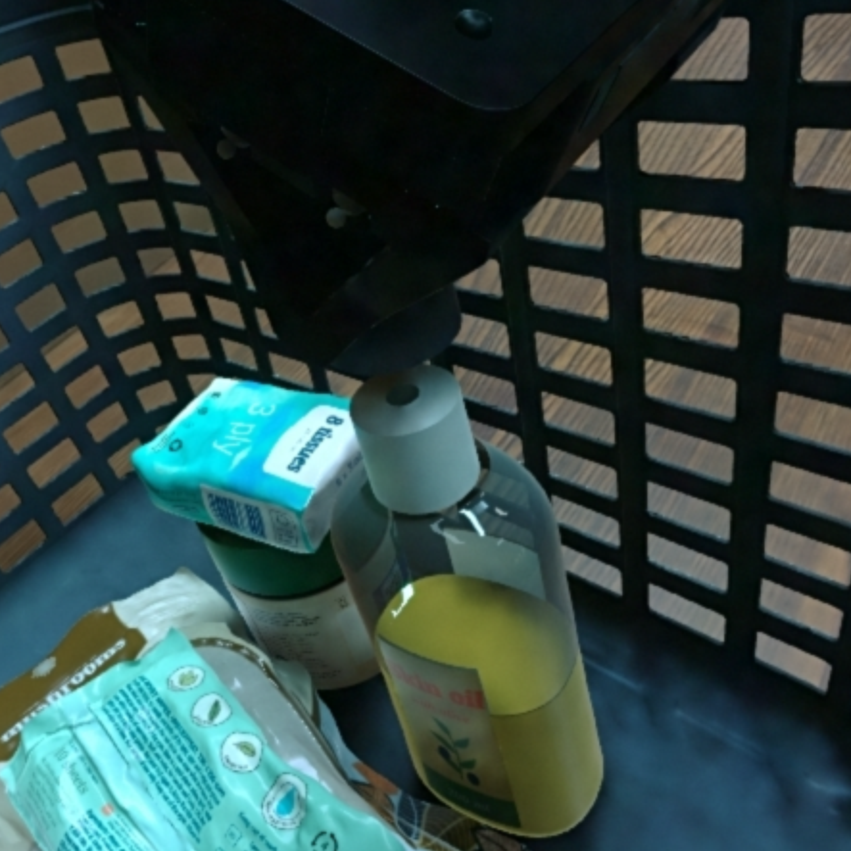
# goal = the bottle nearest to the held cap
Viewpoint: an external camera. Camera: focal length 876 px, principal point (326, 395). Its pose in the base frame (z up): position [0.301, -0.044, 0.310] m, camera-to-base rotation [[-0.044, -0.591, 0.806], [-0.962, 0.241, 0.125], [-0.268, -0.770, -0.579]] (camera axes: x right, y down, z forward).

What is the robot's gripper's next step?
Shift the held cap 1 mm to the left and 5 mm toward the viewer. Then push it straight on.

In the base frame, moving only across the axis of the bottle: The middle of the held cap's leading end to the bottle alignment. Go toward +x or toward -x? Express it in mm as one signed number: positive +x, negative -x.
-5

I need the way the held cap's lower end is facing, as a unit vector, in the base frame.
[-0.01, -0.01, -1.00]

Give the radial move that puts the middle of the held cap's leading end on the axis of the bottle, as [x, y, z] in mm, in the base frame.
[-4.9, 1.2, 0.0]
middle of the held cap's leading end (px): (391, 331)
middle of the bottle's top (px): (402, 395)
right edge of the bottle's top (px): (458, 379)
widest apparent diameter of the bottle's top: 113 px
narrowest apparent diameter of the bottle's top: 67 px
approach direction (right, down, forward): [0.27, 0.77, 0.58]
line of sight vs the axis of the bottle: 53°
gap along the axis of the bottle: 14 mm
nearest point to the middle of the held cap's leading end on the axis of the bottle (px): (388, 344)
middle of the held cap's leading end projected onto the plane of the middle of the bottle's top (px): (405, 381)
